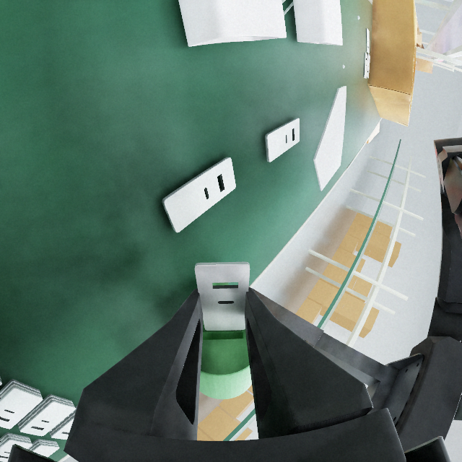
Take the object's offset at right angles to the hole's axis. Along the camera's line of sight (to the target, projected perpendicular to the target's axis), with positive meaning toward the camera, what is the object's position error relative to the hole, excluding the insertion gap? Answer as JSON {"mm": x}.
{"mm": -3}
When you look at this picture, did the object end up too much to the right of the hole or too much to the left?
right
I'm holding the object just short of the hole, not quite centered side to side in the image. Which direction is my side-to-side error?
Rightward.
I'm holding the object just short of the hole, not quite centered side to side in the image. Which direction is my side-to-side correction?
Leftward.
